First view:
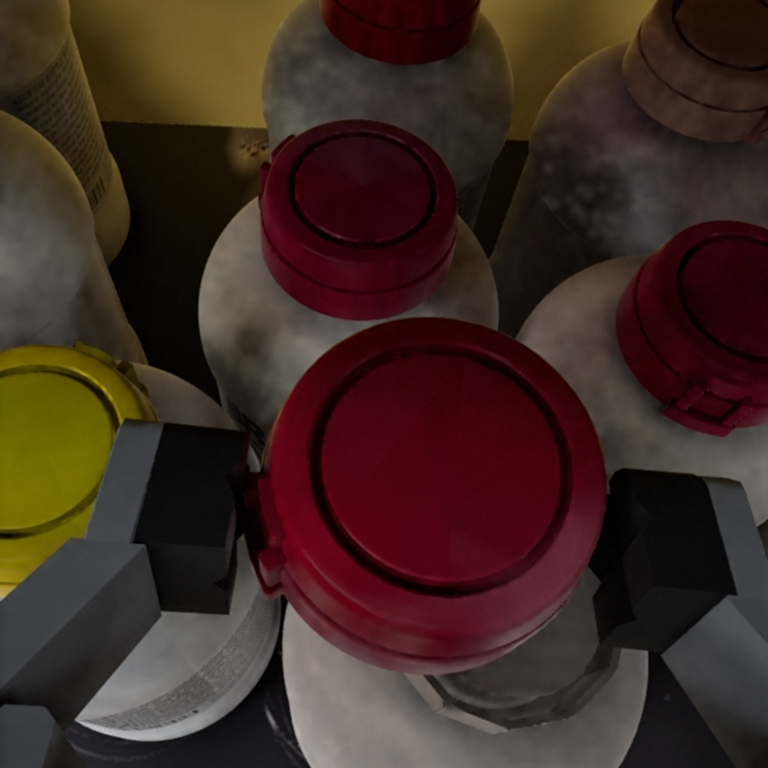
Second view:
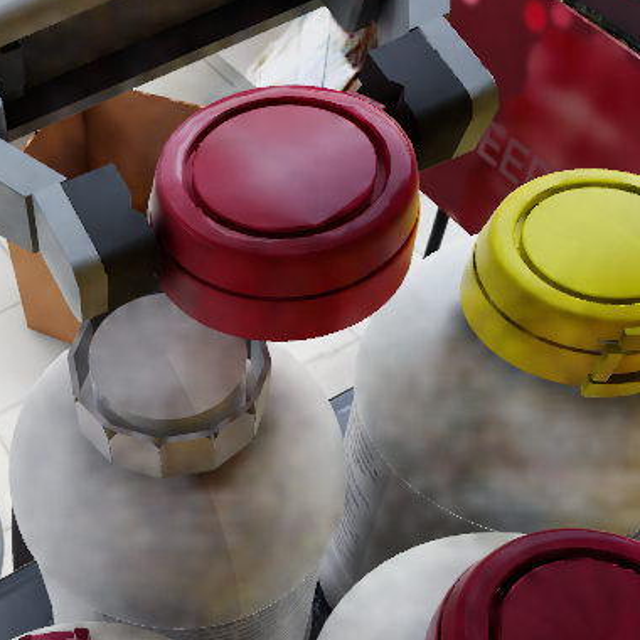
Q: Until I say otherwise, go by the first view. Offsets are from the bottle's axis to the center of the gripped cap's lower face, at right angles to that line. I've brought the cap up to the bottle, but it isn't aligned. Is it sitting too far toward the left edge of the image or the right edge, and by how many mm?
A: The left edge, 20.1 mm

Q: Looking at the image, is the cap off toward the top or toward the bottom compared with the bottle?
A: It's off toward the top of the image.

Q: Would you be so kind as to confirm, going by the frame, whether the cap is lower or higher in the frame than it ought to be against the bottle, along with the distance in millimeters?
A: Higher, 6.2 mm
